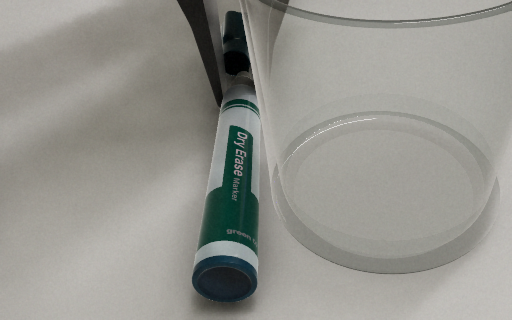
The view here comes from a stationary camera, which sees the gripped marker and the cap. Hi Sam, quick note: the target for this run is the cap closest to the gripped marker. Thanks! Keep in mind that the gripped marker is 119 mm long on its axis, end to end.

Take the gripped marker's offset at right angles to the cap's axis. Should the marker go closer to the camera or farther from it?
Closer
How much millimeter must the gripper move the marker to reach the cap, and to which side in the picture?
4.7 mm to the left
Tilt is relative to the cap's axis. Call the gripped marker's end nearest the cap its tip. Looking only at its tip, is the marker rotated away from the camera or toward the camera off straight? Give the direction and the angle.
Away from the camera, 3°
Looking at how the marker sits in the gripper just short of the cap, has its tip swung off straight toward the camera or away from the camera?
Its tip has swung 3° away from the camera.
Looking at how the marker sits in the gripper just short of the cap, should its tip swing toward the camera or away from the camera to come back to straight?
Its tip should swing 3° toward the camera.
